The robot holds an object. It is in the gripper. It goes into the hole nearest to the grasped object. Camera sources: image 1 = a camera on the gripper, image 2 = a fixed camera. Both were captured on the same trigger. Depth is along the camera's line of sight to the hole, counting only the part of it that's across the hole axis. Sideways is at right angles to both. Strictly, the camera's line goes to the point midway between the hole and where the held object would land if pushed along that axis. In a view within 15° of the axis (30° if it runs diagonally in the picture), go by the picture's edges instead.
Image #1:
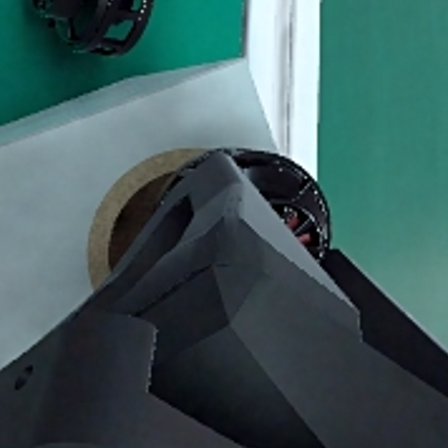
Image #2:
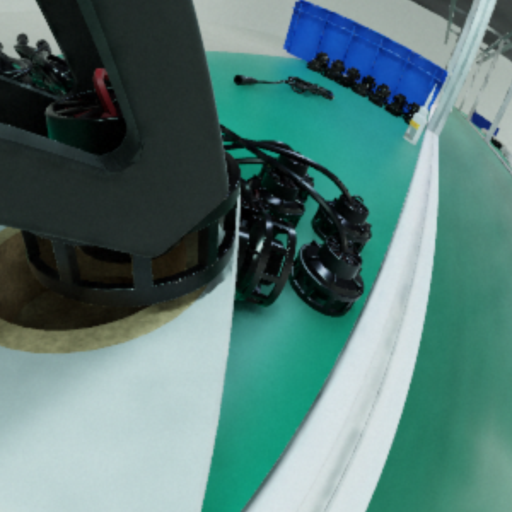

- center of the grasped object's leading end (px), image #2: [130, 237]
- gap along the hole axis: 3.2 mm

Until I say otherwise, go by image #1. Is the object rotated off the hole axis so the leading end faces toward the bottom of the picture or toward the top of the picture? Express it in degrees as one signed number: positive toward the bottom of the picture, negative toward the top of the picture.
-1
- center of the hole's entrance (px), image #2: [79, 258]
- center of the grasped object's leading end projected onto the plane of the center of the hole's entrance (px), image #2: [131, 251]
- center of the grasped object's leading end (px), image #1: [229, 227]

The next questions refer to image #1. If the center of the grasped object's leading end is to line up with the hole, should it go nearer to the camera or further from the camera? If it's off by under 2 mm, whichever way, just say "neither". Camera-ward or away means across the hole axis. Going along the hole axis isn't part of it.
nearer
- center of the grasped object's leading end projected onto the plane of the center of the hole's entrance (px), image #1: [224, 225]
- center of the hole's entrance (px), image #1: [193, 253]
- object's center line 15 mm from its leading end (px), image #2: [122, 162]
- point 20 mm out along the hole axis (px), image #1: [222, 270]

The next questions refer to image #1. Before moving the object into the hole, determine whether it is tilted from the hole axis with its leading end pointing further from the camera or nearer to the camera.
nearer
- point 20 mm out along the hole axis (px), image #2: [60, 158]
